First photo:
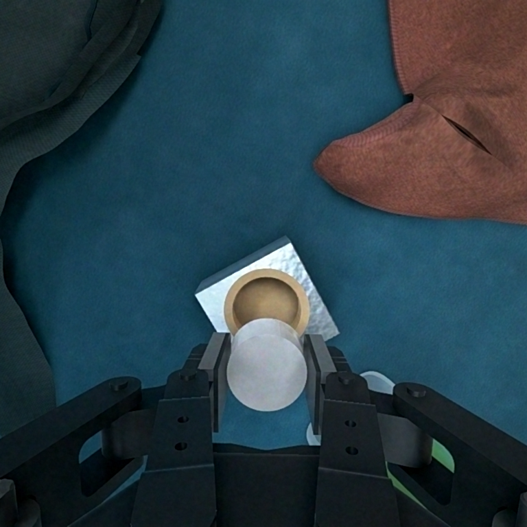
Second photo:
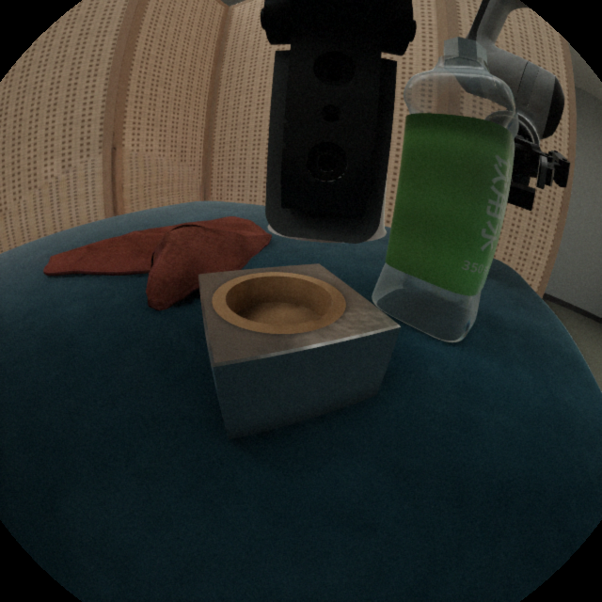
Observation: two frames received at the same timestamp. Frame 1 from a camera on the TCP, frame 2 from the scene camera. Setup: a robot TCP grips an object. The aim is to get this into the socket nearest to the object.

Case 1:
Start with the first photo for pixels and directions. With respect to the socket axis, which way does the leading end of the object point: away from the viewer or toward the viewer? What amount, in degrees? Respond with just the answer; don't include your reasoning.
4° away
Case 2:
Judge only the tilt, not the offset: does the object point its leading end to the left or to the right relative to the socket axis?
Right
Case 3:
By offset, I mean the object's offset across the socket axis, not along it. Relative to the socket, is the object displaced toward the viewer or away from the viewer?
Away from the viewer
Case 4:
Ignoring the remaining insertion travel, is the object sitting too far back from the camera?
Yes.
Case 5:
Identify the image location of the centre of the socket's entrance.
(266,311)
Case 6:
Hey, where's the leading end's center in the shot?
(267,355)
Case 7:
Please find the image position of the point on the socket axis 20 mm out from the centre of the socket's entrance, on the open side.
(268,325)
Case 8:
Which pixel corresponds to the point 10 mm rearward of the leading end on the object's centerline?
(267,364)
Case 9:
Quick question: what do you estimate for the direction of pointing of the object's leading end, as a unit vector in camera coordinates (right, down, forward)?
[0.02, -0.11, 0.99]
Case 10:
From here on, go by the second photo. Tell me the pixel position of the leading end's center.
(327,225)
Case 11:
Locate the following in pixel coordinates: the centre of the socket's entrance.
(279,296)
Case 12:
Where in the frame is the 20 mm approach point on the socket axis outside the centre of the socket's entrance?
(282,233)
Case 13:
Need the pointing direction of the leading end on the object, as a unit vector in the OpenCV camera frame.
[0.00, 0.86, 0.50]
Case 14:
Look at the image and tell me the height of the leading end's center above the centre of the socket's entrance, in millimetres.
23.6
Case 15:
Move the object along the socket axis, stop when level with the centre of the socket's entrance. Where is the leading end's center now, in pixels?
(318,301)
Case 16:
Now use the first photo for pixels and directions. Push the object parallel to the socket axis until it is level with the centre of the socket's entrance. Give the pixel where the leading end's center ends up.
(265,335)
